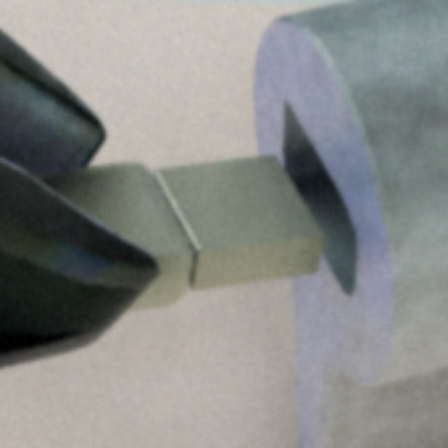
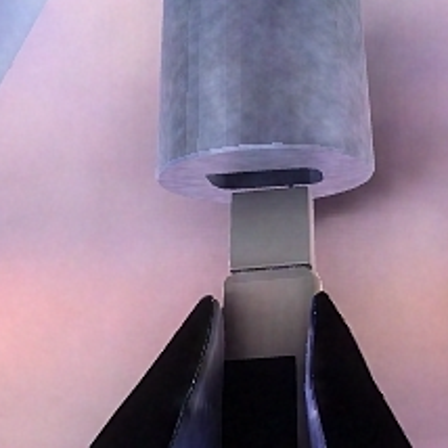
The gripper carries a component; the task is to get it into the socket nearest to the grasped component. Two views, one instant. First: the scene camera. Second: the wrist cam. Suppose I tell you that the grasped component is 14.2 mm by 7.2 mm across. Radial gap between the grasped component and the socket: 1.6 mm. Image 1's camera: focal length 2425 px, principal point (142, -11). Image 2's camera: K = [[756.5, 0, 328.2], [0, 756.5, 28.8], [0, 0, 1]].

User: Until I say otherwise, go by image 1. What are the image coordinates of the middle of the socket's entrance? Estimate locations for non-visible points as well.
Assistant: (318, 201)

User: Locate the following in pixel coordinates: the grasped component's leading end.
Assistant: (297, 212)

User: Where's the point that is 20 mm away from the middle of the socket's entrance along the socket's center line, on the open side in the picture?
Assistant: (104, 255)

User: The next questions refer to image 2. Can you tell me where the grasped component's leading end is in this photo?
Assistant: (272, 193)

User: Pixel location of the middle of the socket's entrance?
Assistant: (266, 179)

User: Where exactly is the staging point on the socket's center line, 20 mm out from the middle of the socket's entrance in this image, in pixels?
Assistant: (269, 316)

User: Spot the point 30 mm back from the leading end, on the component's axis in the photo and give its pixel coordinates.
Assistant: (272, 410)

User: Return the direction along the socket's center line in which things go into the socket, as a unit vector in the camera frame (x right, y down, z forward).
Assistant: [-0.06, -0.90, 0.43]

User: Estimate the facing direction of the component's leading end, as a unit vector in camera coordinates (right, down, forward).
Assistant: [-0.04, -0.83, 0.55]

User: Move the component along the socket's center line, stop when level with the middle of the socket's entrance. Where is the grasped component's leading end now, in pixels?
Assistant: (271, 178)

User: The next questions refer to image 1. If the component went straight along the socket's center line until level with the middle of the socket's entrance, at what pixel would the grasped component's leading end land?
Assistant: (322, 206)

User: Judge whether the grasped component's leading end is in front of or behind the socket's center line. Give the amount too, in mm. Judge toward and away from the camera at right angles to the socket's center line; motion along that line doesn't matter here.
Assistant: In front, 1 mm

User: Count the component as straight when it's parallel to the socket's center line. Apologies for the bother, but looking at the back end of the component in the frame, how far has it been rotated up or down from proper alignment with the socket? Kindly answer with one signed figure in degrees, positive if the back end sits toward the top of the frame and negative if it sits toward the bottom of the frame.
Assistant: +6°

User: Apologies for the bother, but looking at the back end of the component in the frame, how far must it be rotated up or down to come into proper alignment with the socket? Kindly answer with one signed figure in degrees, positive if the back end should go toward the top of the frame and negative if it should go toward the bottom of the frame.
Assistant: -6°

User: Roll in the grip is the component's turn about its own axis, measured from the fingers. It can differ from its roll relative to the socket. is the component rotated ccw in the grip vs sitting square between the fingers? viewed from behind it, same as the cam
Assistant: yes

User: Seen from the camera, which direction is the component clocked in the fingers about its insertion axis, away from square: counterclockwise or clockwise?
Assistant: counterclockwise

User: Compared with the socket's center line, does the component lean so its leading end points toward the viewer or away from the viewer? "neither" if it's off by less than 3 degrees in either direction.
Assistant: Away

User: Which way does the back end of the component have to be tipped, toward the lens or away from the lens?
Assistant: Away from the lens

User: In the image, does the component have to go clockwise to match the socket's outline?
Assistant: Yes.

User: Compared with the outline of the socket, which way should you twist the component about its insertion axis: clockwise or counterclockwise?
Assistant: Twist it clockwise.

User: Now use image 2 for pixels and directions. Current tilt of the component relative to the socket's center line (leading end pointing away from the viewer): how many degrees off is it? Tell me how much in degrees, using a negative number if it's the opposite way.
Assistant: 8

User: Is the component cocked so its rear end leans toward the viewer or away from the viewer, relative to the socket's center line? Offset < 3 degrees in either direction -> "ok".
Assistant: Toward

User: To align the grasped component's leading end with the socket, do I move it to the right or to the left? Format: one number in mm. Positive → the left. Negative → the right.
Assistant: 1

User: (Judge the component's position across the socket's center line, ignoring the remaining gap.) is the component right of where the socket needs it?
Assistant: yes
